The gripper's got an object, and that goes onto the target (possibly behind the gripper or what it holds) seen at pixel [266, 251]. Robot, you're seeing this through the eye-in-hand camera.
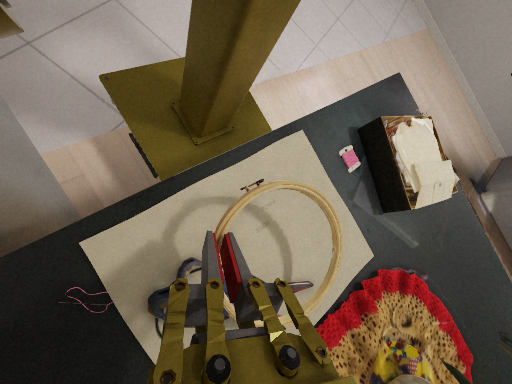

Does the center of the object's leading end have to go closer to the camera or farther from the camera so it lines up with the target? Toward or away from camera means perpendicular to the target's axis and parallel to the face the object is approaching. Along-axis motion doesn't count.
farther
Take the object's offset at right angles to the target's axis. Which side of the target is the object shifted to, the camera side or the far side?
The camera side, 9.7 mm.
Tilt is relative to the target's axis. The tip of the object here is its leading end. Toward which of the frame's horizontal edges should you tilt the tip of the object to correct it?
Toward the bottom edge
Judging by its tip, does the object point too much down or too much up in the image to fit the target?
up
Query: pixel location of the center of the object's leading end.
[279, 250]
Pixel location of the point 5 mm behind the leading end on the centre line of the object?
[282, 252]
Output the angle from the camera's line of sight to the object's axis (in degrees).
34
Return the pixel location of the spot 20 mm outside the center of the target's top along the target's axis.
[273, 252]
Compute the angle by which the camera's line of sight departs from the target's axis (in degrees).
26
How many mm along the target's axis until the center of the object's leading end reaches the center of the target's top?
Unclear from this far: roughly 48 to 78 mm. A closer look would settle it.
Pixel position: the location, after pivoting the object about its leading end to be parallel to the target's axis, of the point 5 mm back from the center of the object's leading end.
[282, 251]
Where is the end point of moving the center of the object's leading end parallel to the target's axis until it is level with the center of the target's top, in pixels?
[259, 248]
